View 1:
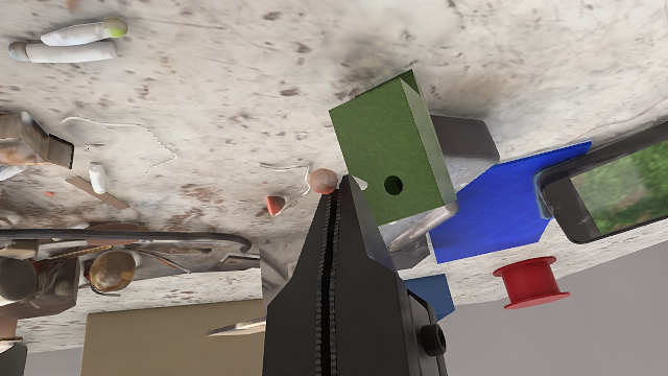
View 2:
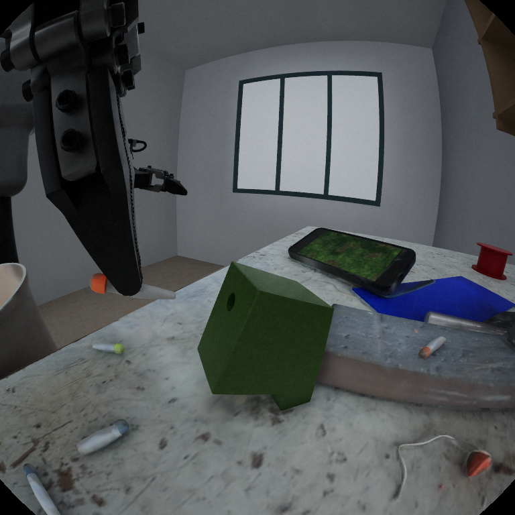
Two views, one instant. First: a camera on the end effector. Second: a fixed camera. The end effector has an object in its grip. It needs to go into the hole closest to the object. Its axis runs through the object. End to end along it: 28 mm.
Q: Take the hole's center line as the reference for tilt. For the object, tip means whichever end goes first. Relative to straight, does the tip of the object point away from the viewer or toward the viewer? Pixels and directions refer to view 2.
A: toward

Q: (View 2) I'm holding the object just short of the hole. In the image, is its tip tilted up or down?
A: Up

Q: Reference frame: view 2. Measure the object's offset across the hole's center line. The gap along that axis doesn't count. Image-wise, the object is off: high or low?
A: Low

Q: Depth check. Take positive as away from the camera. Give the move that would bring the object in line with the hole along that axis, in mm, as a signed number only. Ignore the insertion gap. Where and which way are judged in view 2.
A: +2
